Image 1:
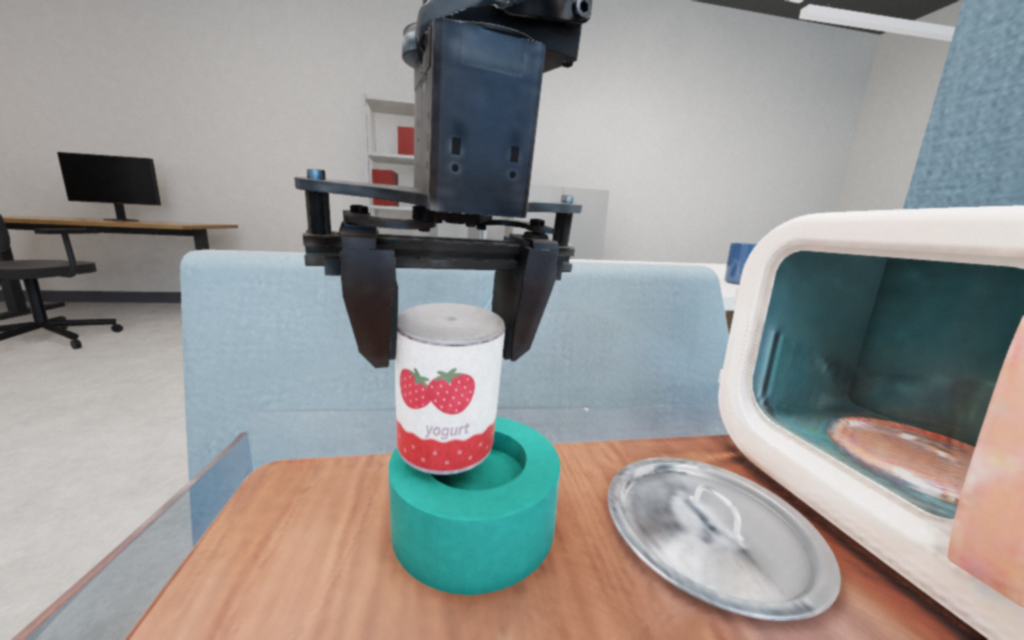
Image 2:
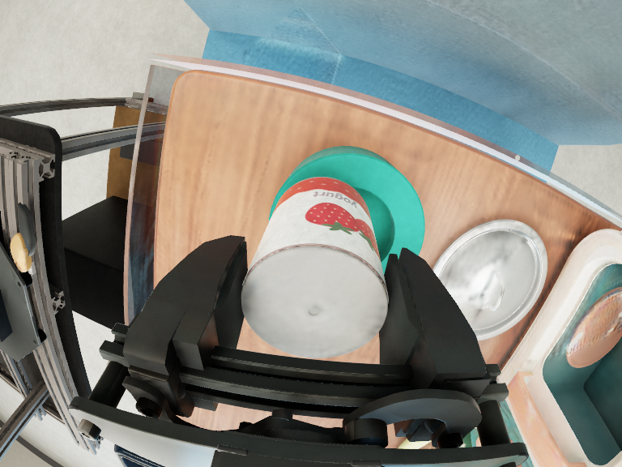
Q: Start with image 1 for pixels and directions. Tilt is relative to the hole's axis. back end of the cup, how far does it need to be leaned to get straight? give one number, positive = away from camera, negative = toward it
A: +6.4°
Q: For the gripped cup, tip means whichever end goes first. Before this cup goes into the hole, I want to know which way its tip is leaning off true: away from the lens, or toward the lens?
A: Away from the lens
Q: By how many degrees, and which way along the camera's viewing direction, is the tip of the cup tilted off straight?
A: 6.4° away from the camera
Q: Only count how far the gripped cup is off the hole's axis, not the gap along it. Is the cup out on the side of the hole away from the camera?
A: Yes
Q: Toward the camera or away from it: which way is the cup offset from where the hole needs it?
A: Away
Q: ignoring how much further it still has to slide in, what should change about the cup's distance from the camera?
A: make it closer
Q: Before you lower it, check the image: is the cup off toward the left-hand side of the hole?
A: Yes
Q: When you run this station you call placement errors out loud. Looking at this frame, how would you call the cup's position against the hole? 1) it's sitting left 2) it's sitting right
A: 1
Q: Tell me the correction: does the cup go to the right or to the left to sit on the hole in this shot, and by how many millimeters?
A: To the right, 14.0 millimeters
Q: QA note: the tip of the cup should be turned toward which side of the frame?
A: Right
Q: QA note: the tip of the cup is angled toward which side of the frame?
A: Left
